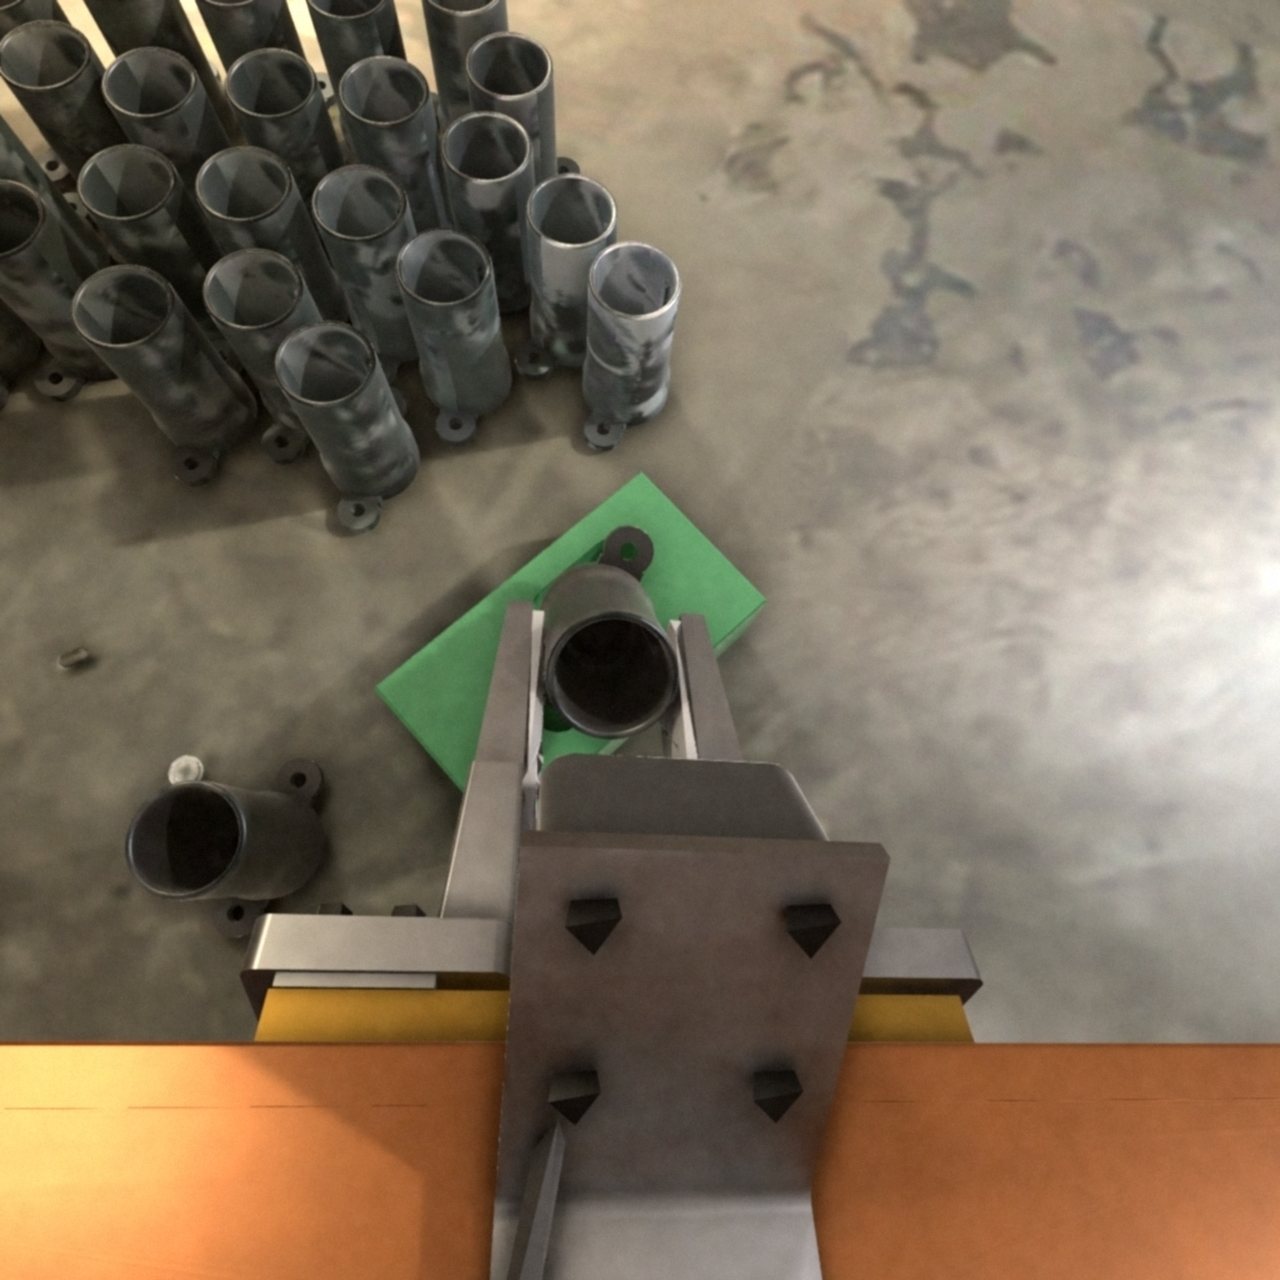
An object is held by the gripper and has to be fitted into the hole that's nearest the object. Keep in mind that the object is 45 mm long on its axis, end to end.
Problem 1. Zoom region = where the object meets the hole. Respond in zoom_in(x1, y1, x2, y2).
zoom_in(290, 340, 820, 870)
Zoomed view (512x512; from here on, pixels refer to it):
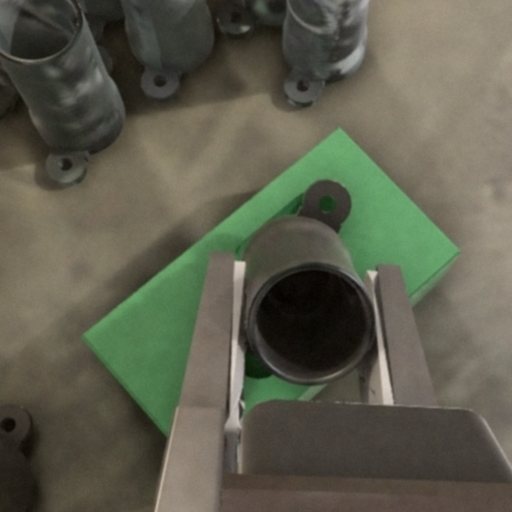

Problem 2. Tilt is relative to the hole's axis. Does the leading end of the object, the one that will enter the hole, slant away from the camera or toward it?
away

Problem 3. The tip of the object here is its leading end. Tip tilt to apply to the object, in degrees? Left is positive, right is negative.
-4°

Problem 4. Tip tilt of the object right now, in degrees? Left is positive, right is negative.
+4°

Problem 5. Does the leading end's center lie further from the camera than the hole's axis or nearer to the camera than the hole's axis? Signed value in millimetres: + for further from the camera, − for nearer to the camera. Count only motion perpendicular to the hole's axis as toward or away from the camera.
+0.3
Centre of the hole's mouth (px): [287, 281]
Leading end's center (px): [295, 268]
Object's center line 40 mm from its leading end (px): [309, 318]
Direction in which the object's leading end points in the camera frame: [-0.11, -0.24, 0.96]
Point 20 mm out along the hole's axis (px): [288, 254]
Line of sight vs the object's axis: 13°
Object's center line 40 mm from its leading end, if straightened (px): [299, 200]
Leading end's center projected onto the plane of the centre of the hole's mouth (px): [294, 280]
